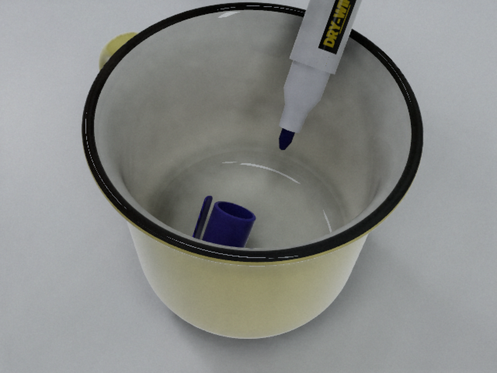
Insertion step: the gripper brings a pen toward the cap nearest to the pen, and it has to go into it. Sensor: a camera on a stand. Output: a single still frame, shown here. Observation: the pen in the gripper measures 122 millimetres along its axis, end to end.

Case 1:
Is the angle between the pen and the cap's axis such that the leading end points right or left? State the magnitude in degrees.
Right, 1 degree

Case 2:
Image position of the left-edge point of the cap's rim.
x=217, y=203

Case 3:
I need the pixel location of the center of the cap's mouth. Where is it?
x=235, y=210

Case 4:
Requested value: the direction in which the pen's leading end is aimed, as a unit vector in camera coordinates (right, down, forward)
[-0.32, 0.91, 0.28]

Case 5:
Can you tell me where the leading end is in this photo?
x=281, y=150

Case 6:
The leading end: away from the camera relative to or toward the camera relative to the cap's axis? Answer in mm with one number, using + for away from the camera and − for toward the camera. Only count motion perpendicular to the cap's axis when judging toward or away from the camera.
-4

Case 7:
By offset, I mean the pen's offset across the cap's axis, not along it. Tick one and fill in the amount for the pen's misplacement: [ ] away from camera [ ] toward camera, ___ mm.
Toward camera, 4 mm

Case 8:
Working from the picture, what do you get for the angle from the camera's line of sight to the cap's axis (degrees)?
72 degrees

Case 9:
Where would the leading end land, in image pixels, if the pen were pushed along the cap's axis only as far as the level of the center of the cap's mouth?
x=254, y=221

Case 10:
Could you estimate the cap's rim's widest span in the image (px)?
37 px

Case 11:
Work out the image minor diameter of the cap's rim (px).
11 px

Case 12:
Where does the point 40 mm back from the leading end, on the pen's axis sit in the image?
x=325, y=30

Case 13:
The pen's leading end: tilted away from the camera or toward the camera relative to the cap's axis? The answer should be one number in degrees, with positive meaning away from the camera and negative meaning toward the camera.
+2
